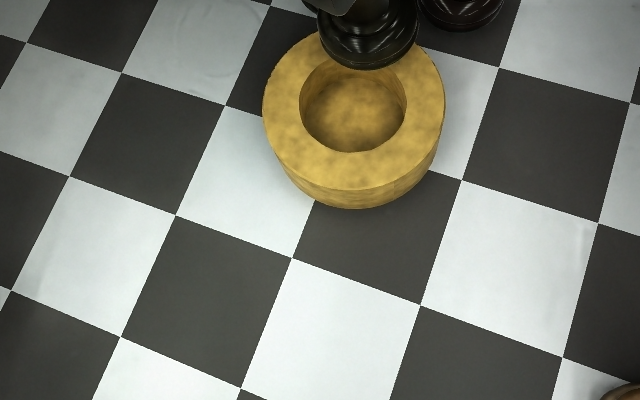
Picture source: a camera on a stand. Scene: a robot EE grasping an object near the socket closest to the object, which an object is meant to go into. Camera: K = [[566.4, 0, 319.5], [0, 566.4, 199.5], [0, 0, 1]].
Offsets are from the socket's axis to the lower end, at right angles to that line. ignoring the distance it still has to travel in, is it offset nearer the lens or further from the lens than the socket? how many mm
further from the lens, 21 mm
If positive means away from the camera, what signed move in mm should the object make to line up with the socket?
-21 mm
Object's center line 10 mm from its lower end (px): (364, 6)
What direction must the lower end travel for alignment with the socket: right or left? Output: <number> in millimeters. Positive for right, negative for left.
-6
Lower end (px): (369, 28)
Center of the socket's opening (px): (352, 102)
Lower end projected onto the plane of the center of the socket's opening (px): (369, 33)
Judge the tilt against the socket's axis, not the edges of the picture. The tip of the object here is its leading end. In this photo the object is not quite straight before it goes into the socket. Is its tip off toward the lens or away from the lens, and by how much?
Toward the lens, 3°
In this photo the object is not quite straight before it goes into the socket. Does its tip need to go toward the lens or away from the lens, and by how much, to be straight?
Away from the lens, 3°
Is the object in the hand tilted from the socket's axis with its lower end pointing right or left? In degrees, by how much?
Right, 5°
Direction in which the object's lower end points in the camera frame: [0.20, 0.33, 0.92]
